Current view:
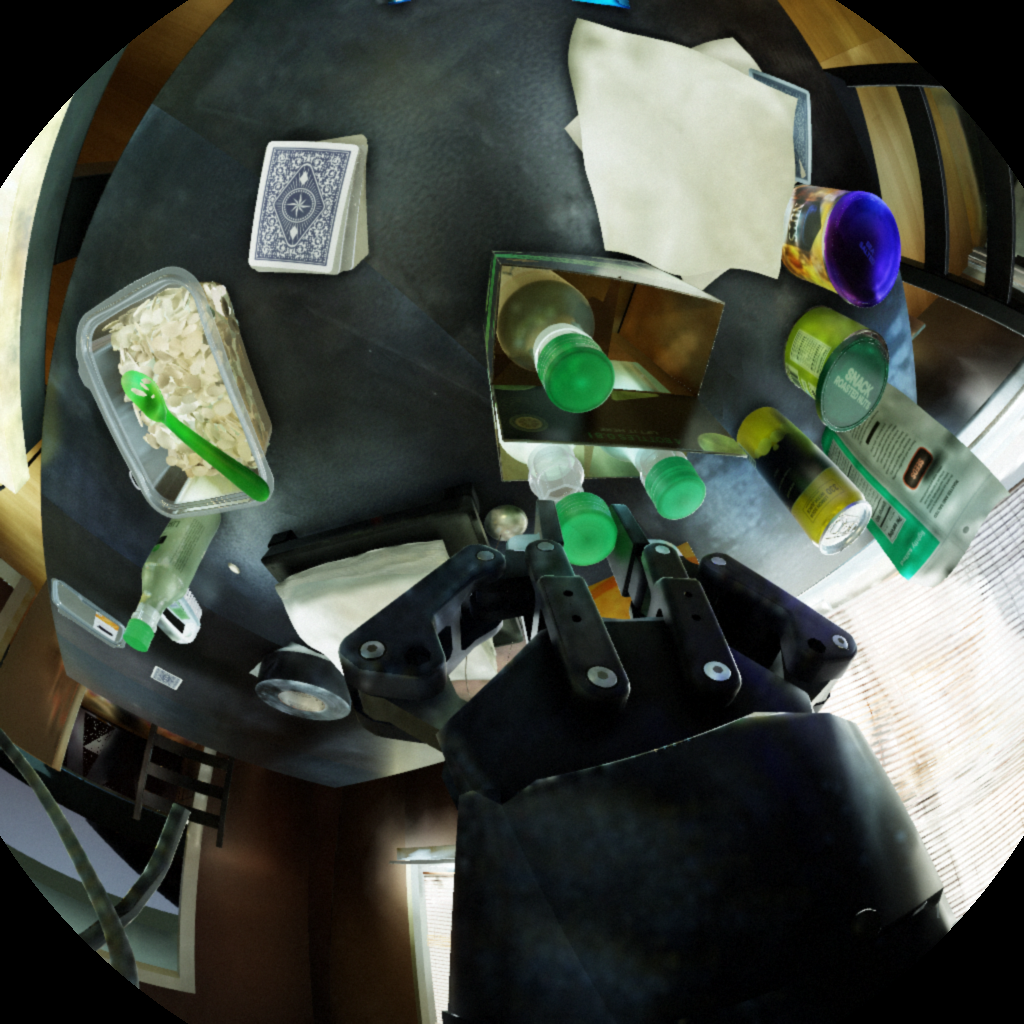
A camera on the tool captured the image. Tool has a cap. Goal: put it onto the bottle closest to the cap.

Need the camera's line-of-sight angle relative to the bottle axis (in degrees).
41.7 deg
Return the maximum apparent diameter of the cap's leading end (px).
60 px
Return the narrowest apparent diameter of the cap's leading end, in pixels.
52 px
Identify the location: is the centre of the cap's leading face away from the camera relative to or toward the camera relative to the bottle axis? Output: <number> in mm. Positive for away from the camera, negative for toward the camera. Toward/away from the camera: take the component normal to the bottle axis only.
5.4
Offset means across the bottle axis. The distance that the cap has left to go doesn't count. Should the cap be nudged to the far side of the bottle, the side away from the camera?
No
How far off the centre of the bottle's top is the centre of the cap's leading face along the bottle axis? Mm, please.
5.9 mm
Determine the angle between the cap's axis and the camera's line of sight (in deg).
28.8 deg
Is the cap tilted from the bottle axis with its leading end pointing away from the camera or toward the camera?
away
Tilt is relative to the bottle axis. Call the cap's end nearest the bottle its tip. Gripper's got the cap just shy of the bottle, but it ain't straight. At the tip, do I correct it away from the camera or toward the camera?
Toward
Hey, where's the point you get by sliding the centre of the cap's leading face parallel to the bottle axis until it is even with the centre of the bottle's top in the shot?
(576,509)
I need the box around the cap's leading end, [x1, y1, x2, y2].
[549, 490, 608, 544]
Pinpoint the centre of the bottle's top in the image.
(564,502)
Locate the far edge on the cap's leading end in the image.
(586,542)
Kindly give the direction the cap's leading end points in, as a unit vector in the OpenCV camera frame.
[-0.01, -0.44, 0.90]
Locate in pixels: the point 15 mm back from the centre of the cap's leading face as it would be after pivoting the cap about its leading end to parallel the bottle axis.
(587,543)
